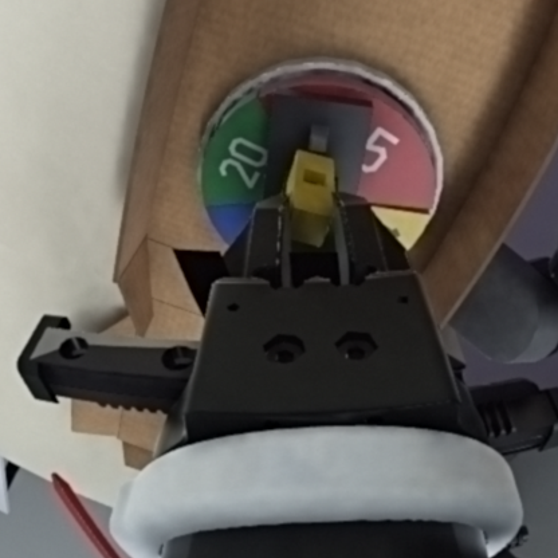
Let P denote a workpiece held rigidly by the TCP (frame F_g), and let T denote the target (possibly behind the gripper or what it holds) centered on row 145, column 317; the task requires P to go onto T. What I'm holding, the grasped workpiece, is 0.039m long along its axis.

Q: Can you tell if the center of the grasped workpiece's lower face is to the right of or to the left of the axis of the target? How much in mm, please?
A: 1.9 mm left
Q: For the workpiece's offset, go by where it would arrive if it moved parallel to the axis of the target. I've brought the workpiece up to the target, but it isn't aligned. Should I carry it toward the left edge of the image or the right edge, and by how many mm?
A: The right edge, 1.9 mm
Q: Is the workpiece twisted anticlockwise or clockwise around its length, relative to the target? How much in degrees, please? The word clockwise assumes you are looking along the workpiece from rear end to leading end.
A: 9° clockwise
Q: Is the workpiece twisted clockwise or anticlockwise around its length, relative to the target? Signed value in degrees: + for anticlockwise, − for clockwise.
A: -9
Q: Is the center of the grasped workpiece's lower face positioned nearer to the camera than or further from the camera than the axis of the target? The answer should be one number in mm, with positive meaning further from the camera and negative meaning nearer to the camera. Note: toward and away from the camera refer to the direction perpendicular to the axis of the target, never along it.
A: +9.3
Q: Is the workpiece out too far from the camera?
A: Yes
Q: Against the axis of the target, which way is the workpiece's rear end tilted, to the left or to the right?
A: Right
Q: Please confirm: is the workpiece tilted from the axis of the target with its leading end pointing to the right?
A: No
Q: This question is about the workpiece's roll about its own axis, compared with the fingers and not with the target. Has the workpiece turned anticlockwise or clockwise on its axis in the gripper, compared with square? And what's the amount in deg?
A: 19° clockwise
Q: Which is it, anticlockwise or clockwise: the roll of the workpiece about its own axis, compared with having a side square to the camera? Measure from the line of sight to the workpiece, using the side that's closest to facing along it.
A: Clockwise
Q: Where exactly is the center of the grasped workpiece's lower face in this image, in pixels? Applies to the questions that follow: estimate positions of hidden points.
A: (310, 169)
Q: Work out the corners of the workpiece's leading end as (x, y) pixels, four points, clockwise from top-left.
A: (297, 149), (333, 159), (322, 189), (287, 180)
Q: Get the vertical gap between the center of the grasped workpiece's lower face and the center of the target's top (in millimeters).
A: 2.9
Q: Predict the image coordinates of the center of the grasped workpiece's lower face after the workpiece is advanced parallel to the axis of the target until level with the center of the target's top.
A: (310, 166)
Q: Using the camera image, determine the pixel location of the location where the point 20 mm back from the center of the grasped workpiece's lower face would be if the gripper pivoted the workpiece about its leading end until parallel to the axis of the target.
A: (307, 197)
